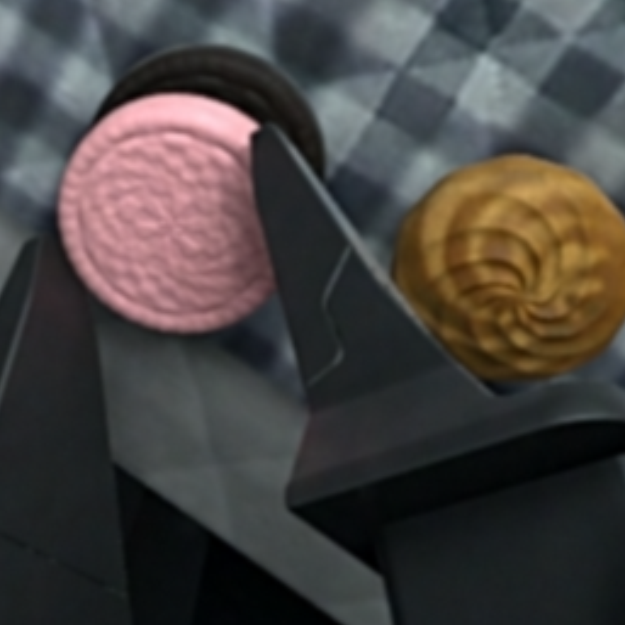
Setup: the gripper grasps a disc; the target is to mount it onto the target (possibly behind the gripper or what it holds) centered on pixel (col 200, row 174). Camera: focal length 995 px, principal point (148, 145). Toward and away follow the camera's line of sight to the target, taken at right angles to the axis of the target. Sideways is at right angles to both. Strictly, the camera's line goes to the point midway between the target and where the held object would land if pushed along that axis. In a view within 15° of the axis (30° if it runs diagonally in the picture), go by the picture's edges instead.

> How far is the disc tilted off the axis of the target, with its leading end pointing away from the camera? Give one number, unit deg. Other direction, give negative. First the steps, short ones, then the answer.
Leading end at (184, 204)
10 mm back along its center line: (170, 228)
If it were straight, that would be at (174, 225)
The difference has a component of 3.9 px farther from the camera
At about 5.78 px/mm, that's 3.9 / 5.78 = 0.7 mm
Its rear end leans asin(0.7 / 10) = 4° that way, so its leading end points closer to the camera
Answer: -4
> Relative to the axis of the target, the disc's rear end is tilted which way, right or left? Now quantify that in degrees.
1° left
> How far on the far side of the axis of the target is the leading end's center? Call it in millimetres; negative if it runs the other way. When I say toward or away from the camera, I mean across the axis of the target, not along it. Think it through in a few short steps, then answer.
Leading end at (184, 204), target at (200, 174)
Gap along the axis ≈ 2.2 mm
Pushed straight on, it lands at (186, 200)
Its miss has a component of 29.6 px farther from the camera
Scale that way ≈ 5.51 px/mm
Offset = 29.6 / 5.51 = 5.4 mm
Answer: 5.4
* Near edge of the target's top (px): (252, 67)
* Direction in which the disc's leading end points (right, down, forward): [0.24, -0.32, 0.92]
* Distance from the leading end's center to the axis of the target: 5.4 mm
